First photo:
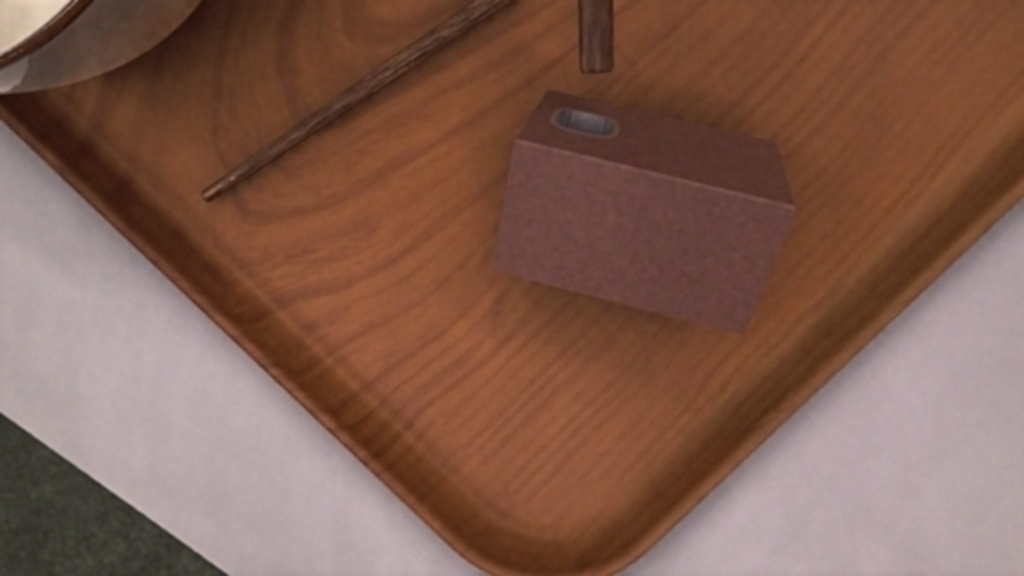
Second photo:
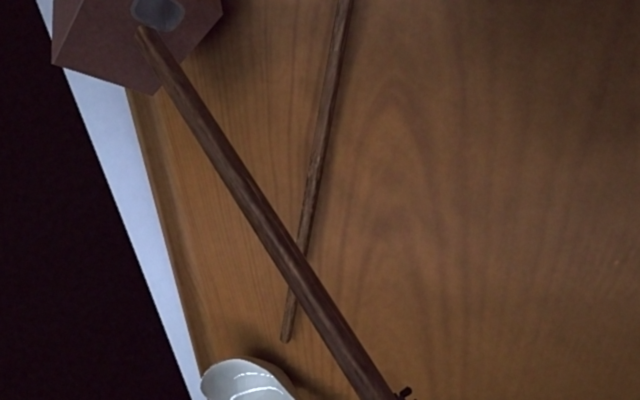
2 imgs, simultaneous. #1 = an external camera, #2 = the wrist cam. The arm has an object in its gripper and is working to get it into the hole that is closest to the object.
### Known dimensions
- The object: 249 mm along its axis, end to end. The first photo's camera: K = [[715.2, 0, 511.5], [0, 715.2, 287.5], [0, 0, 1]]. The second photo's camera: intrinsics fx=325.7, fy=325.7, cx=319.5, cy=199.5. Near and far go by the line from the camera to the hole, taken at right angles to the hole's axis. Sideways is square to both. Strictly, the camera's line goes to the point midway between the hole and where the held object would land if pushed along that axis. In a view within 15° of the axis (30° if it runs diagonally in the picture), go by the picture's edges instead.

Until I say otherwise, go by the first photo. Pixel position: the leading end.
[596, 73]
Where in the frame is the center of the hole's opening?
[585, 122]
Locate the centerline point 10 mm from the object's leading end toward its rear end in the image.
[596, 14]
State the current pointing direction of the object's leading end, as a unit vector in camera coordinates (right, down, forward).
[0.05, 0.96, 0.27]
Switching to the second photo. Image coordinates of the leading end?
[144, 34]
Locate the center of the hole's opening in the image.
[158, 11]
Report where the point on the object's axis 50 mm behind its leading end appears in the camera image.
[233, 172]
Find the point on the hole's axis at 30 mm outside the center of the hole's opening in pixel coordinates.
[166, 95]
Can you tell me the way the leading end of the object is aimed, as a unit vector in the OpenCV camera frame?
[-0.56, -0.80, 0.22]
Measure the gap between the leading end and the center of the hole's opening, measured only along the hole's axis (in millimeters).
11 mm
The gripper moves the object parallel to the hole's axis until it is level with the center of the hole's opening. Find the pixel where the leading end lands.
[142, 4]
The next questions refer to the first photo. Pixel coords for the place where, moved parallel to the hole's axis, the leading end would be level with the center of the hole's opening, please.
[583, 130]
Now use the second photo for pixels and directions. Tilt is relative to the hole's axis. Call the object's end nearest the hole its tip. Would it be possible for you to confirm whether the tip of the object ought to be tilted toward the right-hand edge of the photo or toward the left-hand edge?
It ought to be tilted toward the right-hand edge.
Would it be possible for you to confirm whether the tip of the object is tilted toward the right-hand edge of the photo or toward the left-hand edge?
It is tilted toward the left-hand edge.
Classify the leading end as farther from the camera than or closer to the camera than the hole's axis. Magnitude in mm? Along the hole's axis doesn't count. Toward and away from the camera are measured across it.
closer, 2 mm
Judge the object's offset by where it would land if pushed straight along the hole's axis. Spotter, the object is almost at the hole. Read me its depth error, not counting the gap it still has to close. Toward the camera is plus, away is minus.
+2 mm
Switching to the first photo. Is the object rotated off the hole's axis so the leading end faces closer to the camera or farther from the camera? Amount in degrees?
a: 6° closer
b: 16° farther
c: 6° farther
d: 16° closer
d
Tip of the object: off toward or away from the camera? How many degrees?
Toward, 16°
